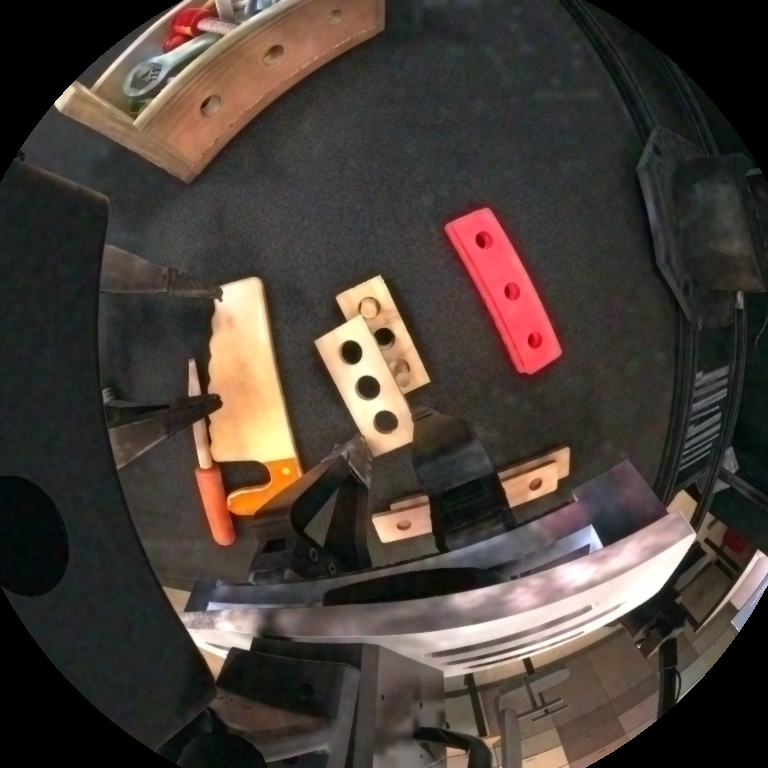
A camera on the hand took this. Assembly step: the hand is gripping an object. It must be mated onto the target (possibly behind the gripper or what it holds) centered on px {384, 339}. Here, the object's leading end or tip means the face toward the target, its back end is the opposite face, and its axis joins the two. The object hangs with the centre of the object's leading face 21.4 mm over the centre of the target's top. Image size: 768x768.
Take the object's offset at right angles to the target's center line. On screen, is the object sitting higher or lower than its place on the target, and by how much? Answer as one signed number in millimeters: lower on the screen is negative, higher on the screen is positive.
-22.4 mm
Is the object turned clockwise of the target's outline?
No.
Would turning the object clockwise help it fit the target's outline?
Yes.
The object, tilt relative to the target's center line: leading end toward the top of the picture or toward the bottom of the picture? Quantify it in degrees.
3.0° down
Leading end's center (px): (369, 386)
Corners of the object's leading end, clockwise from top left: (317, 340), (363, 314), (423, 434), (376, 453)
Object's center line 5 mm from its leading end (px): (367, 388)
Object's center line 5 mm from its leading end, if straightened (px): (369, 389)
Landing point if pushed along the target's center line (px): (370, 377)
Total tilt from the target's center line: 12.0°
